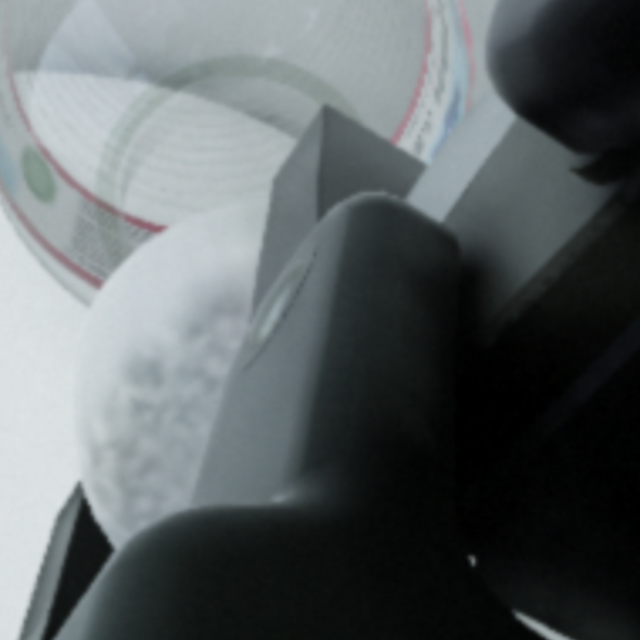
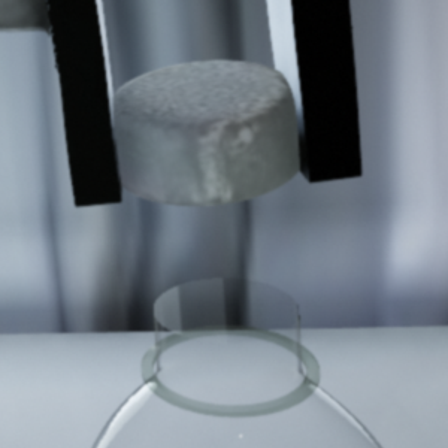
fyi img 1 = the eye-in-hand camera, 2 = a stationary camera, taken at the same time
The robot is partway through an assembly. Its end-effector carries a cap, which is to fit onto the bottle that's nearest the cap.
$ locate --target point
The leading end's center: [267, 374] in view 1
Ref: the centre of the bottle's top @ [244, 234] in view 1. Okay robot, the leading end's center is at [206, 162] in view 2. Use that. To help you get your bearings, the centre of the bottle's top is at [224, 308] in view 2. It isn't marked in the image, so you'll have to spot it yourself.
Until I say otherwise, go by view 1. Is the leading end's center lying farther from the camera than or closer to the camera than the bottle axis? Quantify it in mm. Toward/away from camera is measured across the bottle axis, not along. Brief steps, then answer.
View 1: leading end at [267, 374], bottle at [244, 234]
View 2: leading end at [206, 162], bottle at [224, 308]
Let g be the gap along the axis, d the offset away from view 1's camera, and s the offset to the right in view 1
s ≈ 0.2 mm
In view 1 it looks 10.3 mm out along the axis: 0.33 g + 0.94 d = 10.3
In view 2 it looks 22.0 mm out along the axis: 0.89 g - 0.32 d - 0.33 s = 22.0
Solving: g = 25.5 mm, d = 2.0 mm
So: 2.0 mm farther
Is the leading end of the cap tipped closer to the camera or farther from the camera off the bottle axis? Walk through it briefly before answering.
Leading end at [267, 374]
10 mm back along its center line: [288, 451]
If it were straight, that would be at [276, 438]
The difference has a component of 15.2 px farther from the camera
At about 13.31 px/mm, that's 15.2 / 13.31 = 1.1 mm
Its rear end leans asin(1.1 / 10) = 6° that way, so its leading end points closer to the camera
So: closer
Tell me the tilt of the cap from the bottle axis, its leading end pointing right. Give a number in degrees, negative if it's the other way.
-4
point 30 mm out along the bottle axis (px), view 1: [264, 376]
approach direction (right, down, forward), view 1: [-0.09, -0.38, 0.92]
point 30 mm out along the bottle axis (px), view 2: [213, 130]
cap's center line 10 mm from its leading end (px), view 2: [199, 102]
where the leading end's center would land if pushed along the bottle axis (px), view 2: [216, 312]
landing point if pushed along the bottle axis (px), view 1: [249, 254]
